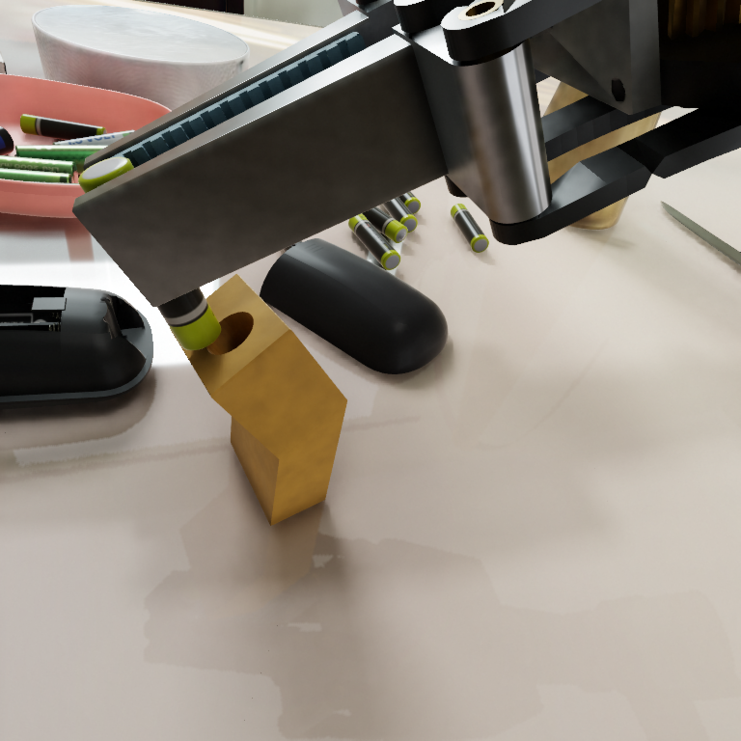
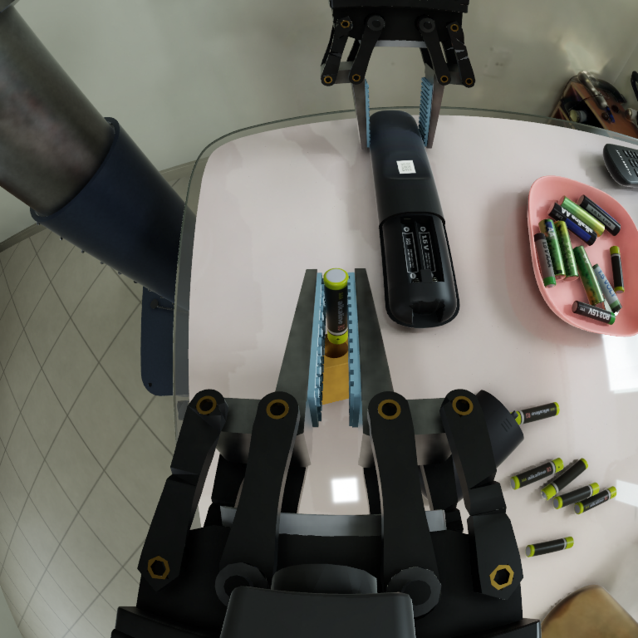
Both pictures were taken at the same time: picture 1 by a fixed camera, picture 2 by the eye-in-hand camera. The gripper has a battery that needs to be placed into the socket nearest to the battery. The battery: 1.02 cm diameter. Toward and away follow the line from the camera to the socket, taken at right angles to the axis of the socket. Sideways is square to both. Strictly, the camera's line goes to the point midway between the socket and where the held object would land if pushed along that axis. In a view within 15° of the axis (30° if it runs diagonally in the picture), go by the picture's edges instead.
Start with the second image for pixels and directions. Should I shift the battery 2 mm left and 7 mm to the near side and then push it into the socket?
Not yet. Swing the battery's tail end 12° to the far side, pivoting on its leading end. Then make that move, and push it straight in.
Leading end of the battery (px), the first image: x=203, y=340
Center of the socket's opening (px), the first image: x=229, y=332
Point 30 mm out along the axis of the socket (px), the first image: x=143, y=239
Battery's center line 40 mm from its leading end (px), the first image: x=114, y=189
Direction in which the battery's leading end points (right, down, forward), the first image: [0.23, 0.69, 0.69]
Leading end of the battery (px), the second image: x=337, y=337
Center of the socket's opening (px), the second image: x=334, y=348
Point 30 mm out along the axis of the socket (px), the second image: x=331, y=300
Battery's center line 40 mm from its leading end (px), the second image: x=336, y=282
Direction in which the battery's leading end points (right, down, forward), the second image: [0.06, 0.61, 0.79]
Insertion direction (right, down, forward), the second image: [0.08, 0.77, 0.64]
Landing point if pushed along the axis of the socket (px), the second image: x=337, y=339
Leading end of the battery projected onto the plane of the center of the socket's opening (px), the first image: x=206, y=342
